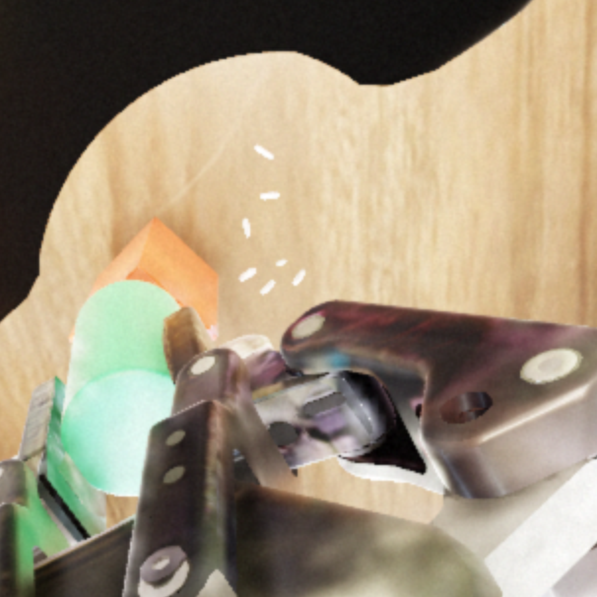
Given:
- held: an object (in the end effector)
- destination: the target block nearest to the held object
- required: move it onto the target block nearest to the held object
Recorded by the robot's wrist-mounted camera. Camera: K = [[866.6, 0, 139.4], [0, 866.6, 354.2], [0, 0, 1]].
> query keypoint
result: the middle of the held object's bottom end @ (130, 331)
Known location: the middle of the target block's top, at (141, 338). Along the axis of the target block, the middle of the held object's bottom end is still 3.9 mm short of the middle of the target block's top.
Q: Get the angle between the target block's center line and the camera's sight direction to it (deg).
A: 20°
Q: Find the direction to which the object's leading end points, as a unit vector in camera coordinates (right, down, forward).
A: [-0.03, -0.38, 0.92]
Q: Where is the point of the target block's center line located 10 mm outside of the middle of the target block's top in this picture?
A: (138, 351)
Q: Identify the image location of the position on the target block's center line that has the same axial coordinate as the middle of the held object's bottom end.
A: (140, 343)
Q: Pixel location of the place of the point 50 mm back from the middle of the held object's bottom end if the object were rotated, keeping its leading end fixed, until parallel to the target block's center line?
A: (107, 411)
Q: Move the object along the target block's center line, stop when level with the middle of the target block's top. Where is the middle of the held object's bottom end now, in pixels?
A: (131, 326)
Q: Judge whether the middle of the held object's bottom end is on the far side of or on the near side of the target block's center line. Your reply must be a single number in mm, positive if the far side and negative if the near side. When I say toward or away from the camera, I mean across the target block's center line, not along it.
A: -3
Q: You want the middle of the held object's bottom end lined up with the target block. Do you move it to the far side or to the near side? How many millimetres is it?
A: far side, 3 mm
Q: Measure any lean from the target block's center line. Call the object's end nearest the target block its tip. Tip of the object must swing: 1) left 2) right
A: 2
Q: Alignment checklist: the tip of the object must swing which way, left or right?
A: right
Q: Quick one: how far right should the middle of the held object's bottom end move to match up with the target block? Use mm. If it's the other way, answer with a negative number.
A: 3
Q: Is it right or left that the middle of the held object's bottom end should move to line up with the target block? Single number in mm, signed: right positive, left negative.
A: 3
